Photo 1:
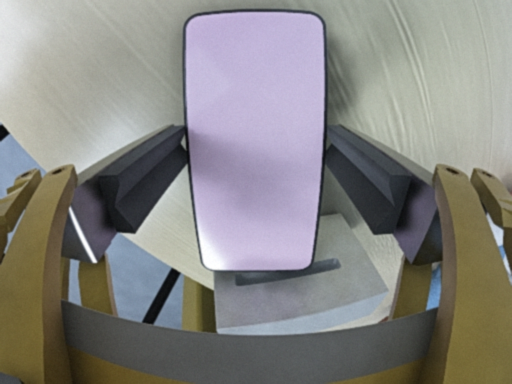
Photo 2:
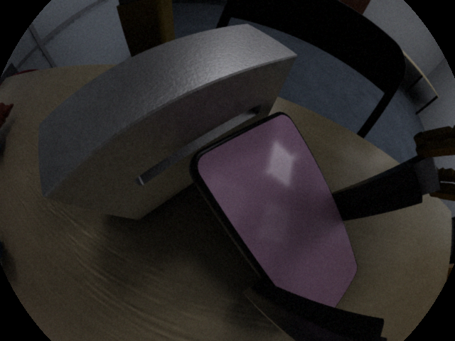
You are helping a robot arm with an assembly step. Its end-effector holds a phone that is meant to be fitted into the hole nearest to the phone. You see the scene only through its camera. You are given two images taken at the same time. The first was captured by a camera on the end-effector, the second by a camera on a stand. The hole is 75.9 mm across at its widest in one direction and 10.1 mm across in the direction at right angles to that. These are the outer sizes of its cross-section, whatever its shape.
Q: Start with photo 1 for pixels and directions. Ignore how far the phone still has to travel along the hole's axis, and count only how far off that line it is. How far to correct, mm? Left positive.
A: -22 mm
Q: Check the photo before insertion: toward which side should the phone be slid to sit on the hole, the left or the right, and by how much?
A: The right, 22 mm
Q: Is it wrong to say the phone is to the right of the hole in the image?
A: Yes
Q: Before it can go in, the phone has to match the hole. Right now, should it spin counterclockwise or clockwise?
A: counterclockwise
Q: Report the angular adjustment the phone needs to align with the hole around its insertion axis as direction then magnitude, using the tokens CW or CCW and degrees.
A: CCW 9
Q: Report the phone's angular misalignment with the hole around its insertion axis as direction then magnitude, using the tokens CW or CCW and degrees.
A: CW 9
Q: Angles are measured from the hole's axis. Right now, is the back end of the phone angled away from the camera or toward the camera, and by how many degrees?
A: Away from the camera, 14 degrees
